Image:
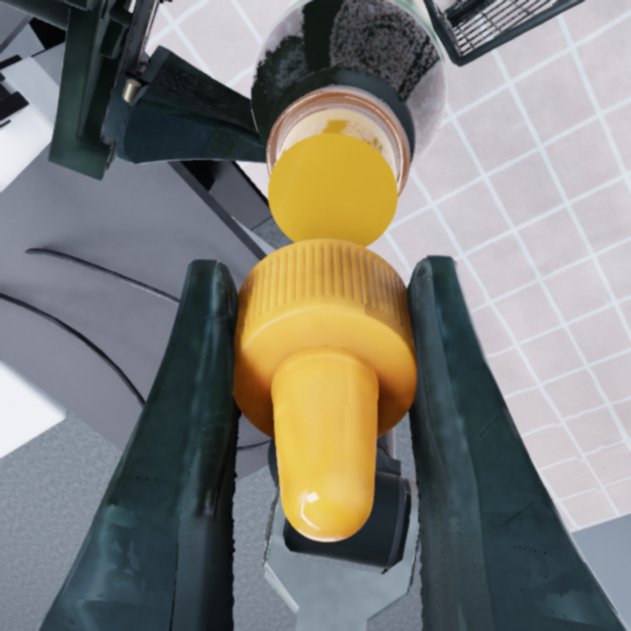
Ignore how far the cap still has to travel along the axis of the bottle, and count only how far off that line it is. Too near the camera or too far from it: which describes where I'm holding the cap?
Too far from it.

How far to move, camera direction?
14.4 mm toward the camera.

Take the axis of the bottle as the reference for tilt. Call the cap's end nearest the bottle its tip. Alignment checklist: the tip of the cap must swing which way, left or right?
right

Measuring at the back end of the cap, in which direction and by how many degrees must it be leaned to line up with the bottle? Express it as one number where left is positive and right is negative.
+5°
